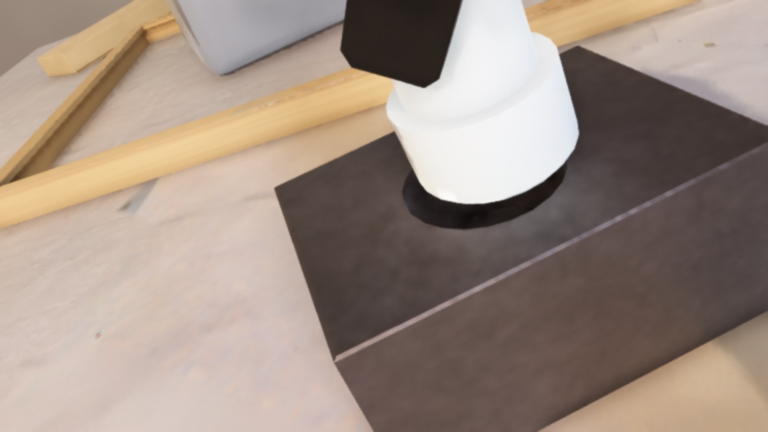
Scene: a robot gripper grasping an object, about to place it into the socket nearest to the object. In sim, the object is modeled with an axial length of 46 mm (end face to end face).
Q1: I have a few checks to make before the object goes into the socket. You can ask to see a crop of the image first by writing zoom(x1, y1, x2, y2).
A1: zoom(360, 20, 690, 350)
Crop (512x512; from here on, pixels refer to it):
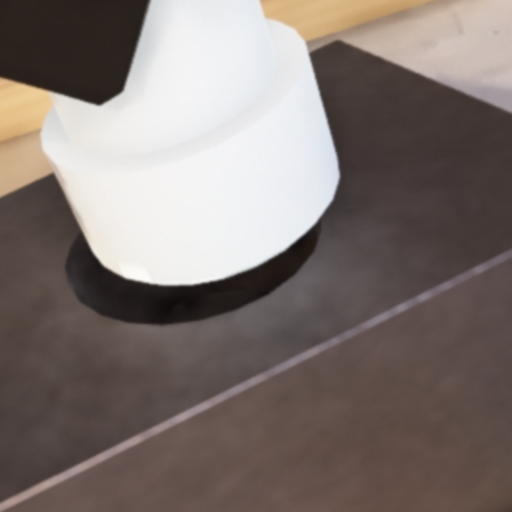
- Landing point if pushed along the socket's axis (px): [218, 234]
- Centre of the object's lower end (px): [211, 207]
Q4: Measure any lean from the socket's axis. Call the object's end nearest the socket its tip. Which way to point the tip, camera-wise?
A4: Toward the camera.
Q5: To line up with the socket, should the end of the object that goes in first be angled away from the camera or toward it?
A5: toward
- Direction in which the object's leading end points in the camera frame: [0.40, 0.72, 0.57]
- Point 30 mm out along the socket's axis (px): [136, 59]
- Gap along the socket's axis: 5 mm
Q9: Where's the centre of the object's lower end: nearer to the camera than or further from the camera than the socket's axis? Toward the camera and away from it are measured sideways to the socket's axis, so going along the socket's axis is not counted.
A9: Nearer
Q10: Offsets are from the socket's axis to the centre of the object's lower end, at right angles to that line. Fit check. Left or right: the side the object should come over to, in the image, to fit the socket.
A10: Left
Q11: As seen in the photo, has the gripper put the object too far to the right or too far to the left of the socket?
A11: It has put it too far to the right.
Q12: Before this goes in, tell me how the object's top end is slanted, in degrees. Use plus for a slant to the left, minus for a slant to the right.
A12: +5°
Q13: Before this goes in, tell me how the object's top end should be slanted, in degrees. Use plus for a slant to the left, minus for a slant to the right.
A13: -5°
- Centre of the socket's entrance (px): [187, 239]
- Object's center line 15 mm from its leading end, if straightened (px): [188, 118]
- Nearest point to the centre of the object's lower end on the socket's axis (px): [180, 213]
